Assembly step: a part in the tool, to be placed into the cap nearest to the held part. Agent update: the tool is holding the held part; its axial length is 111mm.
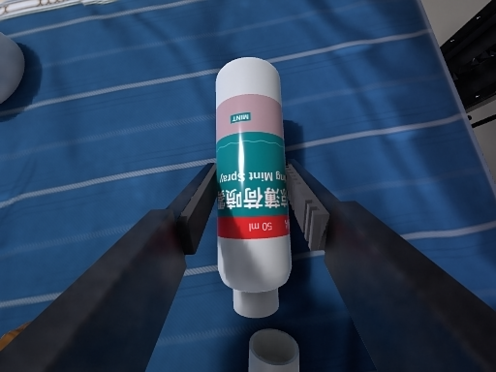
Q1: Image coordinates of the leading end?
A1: (256,304)
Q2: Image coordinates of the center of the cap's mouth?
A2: (273,344)
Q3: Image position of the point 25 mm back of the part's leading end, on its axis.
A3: (253,247)
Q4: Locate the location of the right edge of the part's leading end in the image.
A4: (278,304)
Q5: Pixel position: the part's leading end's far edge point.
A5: (257,293)
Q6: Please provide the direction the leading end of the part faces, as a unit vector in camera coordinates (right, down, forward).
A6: [0.03, 0.99, -0.13]
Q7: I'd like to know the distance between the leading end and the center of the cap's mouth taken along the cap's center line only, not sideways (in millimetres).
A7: 24
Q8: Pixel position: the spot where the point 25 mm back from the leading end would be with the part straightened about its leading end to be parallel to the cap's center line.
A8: (257,247)
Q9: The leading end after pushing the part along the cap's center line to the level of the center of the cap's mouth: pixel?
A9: (254,363)
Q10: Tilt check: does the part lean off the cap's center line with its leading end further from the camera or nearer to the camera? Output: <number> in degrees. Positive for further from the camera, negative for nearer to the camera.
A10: 1
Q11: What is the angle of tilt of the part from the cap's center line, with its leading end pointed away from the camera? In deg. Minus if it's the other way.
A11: 1
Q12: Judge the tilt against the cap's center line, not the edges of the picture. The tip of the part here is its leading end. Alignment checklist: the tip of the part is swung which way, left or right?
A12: right
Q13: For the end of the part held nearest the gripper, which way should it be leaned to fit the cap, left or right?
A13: right
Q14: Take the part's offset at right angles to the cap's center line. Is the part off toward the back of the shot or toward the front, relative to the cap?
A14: Toward the front
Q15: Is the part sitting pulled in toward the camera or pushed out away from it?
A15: Pulled in toward the camera, 13 mm.
